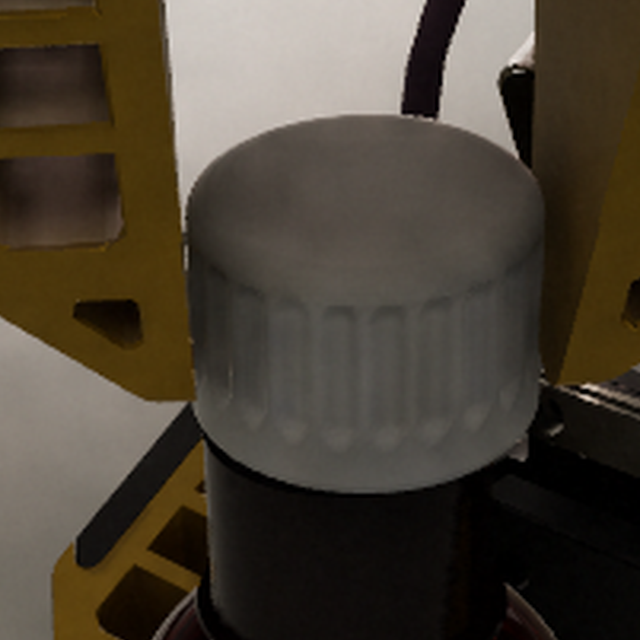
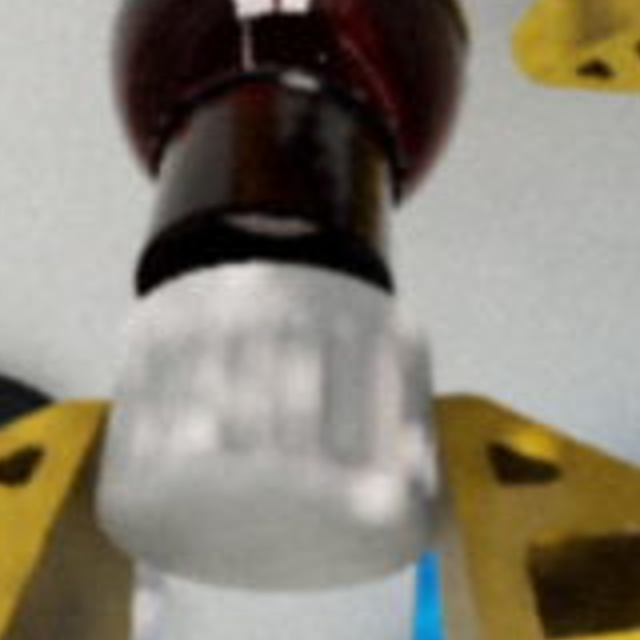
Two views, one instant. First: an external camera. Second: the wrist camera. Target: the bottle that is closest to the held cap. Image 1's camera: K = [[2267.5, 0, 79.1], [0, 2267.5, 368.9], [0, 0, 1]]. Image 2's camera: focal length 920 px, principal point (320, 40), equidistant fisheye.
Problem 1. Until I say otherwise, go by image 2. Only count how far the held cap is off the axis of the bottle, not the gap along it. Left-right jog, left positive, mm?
2 mm
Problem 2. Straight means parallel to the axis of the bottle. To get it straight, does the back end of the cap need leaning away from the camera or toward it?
Toward the camera
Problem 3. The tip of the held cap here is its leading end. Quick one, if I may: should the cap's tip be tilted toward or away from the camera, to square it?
Away
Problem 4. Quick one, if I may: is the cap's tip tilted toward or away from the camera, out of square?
Toward
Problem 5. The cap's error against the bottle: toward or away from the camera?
Away
